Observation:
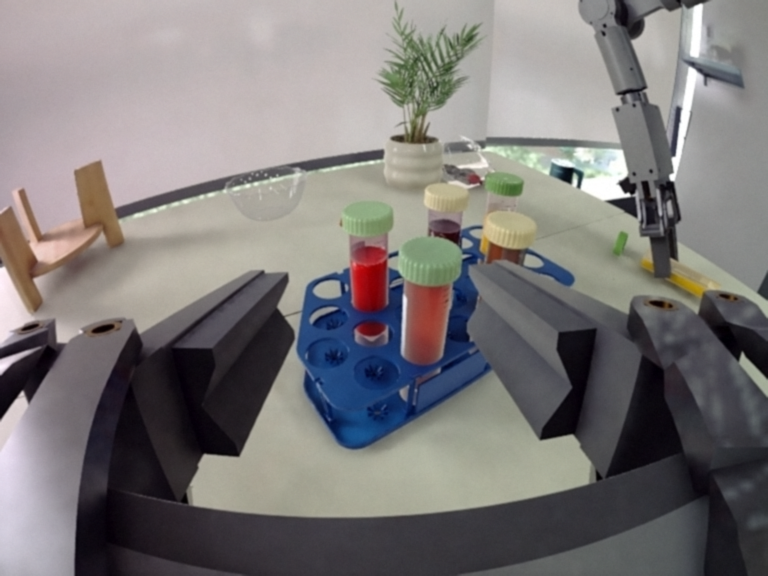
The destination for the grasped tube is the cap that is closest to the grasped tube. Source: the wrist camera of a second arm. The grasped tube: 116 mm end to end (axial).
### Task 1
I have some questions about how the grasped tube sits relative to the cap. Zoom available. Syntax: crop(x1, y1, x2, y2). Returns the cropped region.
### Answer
crop(590, 180, 720, 310)
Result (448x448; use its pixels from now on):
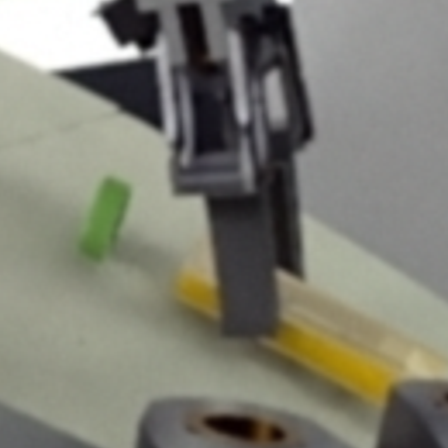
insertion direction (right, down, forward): [-0.70, -0.43, 0.57]
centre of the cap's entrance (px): [117, 225]
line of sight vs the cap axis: 86°
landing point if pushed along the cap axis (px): [115, 229]
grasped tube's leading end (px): [190, 265]
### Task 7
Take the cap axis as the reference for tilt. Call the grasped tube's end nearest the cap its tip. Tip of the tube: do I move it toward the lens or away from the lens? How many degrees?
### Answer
Toward the lens, 12°
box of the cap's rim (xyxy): [104, 192, 130, 257]
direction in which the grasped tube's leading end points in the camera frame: [-0.55, -0.43, 0.71]
